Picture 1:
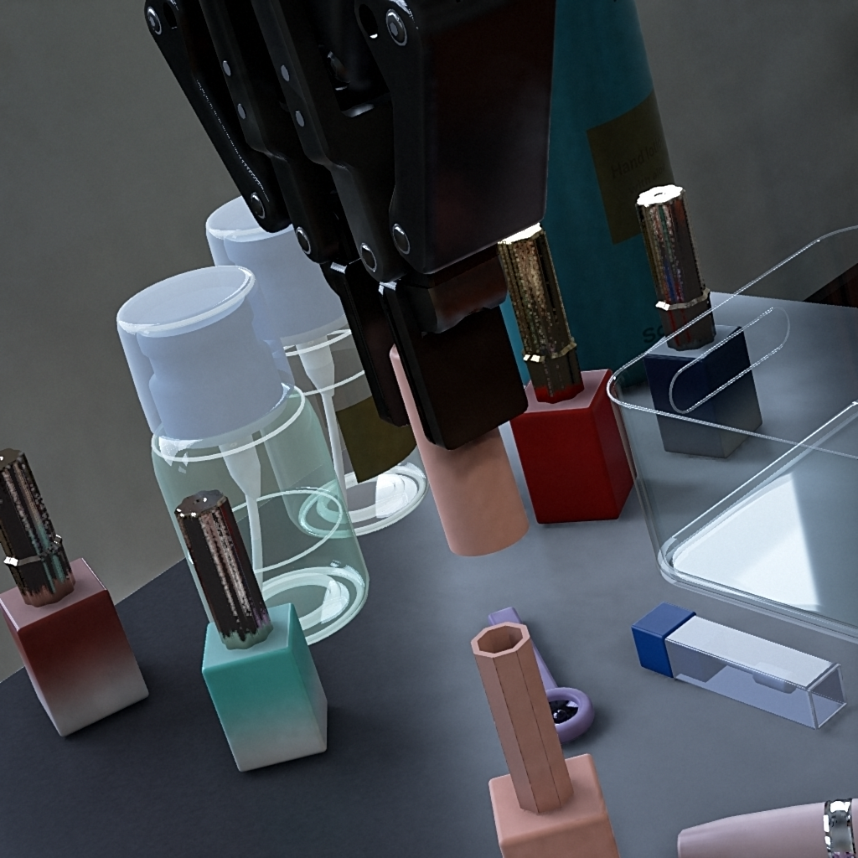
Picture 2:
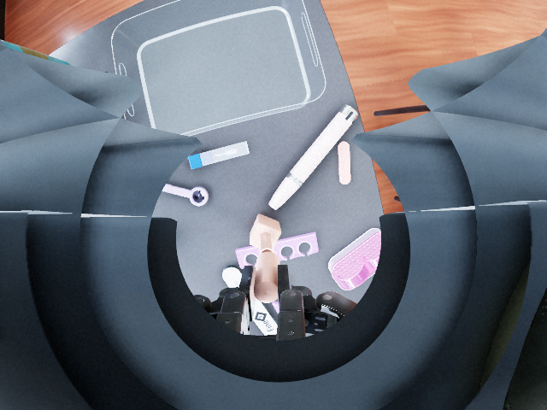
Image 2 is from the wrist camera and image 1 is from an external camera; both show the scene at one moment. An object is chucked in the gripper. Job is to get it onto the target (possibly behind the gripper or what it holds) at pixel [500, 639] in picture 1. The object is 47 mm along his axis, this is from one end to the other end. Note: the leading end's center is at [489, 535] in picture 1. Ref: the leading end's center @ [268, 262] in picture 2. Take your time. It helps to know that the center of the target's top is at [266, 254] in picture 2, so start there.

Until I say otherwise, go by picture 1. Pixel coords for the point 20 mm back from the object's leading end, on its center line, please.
[463, 453]

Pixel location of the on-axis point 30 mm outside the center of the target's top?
[466, 524]

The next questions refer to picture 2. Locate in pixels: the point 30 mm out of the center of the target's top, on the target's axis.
[268, 269]

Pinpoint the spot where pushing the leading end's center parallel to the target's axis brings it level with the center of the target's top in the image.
[267, 250]

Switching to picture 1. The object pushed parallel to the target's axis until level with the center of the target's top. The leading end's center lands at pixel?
[516, 630]

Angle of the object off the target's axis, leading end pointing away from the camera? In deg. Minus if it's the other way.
-3

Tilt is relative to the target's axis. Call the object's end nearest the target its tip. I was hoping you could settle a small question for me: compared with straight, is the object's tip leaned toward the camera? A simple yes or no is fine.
Yes

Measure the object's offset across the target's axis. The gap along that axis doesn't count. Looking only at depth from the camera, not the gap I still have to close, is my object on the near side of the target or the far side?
It's on the far side.

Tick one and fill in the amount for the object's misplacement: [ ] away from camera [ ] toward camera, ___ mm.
Away from camera, 1.5 mm
